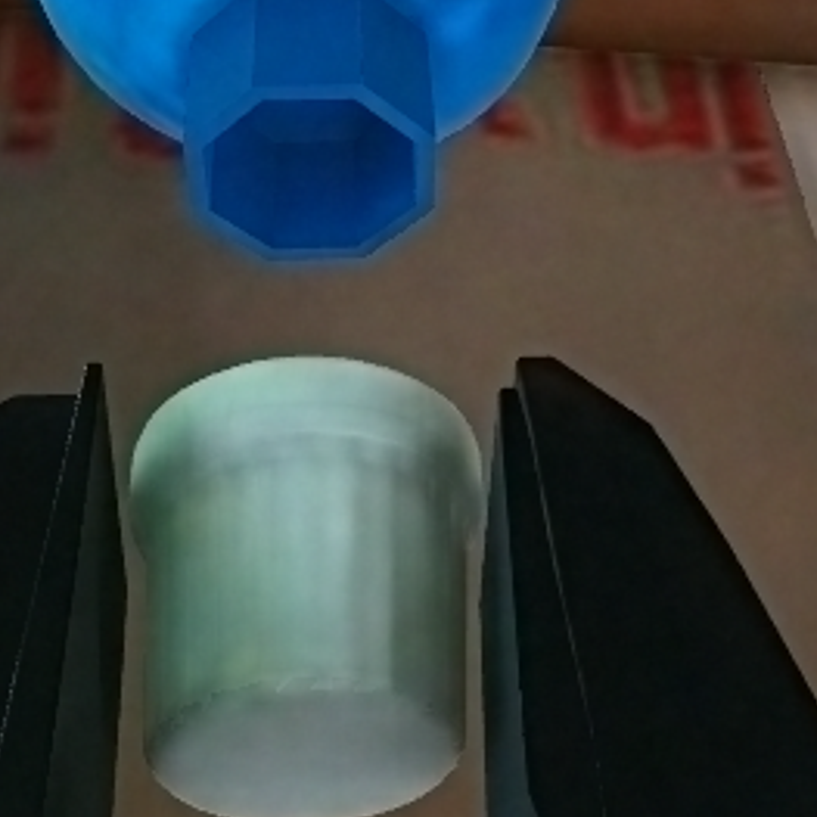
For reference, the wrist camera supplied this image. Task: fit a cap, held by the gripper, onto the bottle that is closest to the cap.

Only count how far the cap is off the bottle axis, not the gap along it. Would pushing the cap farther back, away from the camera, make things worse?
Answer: Yes

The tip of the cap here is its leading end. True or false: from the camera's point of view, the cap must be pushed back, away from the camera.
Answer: False

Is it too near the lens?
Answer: No

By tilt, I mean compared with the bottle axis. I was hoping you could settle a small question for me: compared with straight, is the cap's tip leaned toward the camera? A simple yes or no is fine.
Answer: No
